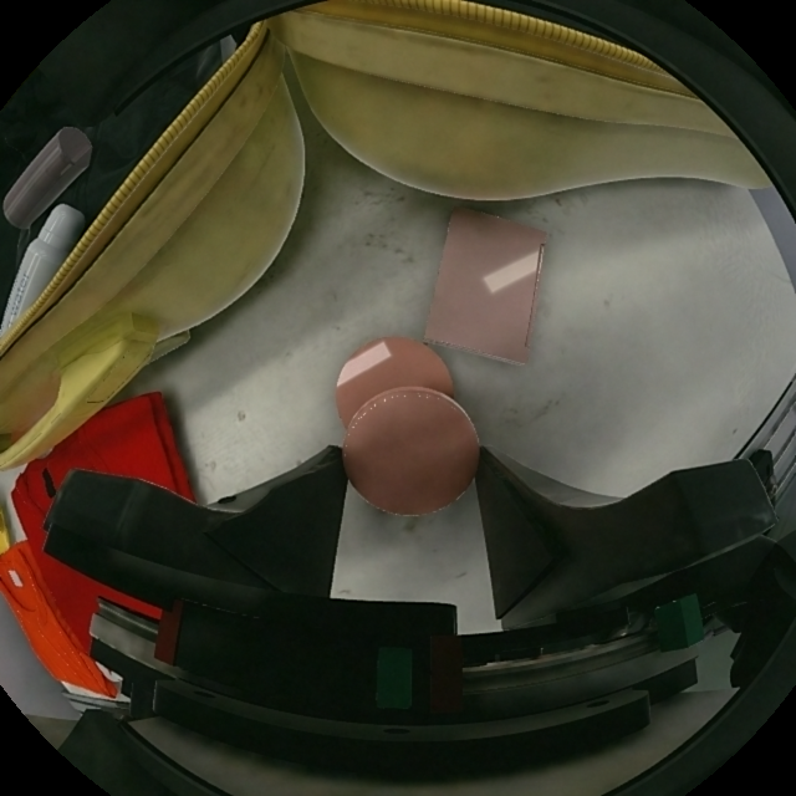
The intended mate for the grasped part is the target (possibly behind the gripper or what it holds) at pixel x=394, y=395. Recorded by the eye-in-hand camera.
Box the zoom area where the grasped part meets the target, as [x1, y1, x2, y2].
[270, 310, 590, 630]
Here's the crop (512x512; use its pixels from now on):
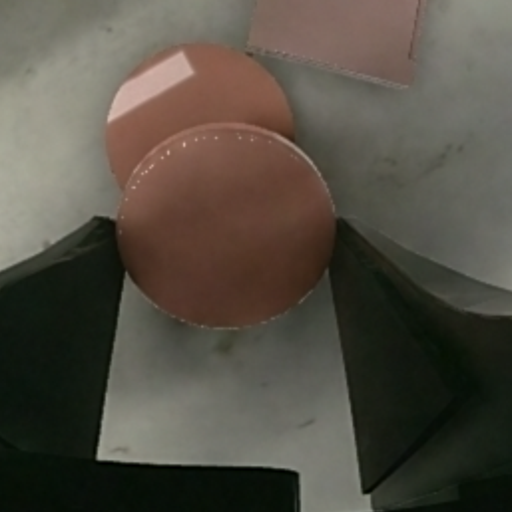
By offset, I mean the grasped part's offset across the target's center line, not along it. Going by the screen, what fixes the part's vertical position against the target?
Bring it higher
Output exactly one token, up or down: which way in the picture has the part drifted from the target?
down
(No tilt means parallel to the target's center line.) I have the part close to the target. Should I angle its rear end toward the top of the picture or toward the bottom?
Top
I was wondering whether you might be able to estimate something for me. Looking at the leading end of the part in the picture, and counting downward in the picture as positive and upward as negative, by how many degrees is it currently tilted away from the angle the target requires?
-13°
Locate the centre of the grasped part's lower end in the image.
(225, 226)
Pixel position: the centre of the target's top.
(199, 137)
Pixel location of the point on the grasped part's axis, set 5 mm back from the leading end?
(226, 233)
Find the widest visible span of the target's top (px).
192
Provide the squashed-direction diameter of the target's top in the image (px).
188
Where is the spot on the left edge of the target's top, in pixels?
(104, 137)
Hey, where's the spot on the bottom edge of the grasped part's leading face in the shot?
(224, 315)
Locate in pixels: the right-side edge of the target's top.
(295, 137)
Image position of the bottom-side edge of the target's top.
(199, 233)
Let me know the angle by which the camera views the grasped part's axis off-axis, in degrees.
23
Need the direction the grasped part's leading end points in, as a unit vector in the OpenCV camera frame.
[0.02, -0.25, 0.97]
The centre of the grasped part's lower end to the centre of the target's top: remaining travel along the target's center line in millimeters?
Can't tell exactly from nearly end-on: about 11 to 28 mm. A look from the side would help.
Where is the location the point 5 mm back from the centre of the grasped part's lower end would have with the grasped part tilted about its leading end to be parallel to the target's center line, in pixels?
(225, 229)
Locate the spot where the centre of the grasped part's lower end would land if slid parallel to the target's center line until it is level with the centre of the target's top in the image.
(225, 216)
